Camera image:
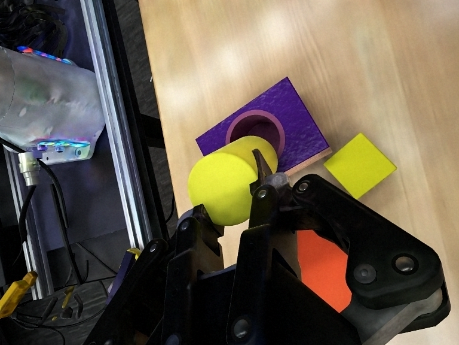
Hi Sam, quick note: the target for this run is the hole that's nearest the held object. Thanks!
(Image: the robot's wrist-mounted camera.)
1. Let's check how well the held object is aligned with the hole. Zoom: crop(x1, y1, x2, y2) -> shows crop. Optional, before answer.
crop(130, 70, 290, 230)
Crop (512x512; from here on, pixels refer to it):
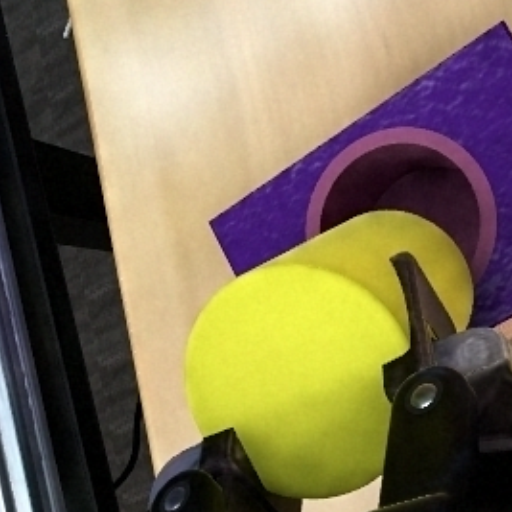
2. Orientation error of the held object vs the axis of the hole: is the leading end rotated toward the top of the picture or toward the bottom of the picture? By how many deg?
Up, 12°
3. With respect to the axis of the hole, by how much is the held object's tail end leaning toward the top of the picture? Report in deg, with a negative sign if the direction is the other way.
-12
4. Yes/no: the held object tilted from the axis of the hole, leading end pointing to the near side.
No
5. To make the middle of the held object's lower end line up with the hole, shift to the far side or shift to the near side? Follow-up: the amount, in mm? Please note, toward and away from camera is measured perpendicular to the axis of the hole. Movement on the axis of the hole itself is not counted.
Far side, 4.3 mm
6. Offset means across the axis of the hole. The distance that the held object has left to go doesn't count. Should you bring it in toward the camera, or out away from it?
Out away from it
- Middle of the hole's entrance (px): (397, 226)
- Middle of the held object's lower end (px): (389, 292)
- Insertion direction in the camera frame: [0.38, 0.00, 0.93]
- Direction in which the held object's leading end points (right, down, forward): [0.27, -0.23, 0.93]
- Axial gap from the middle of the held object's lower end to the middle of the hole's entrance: 6.2 mm
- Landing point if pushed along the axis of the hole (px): (397, 293)
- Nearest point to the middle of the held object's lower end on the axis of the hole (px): (389, 223)
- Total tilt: 15°
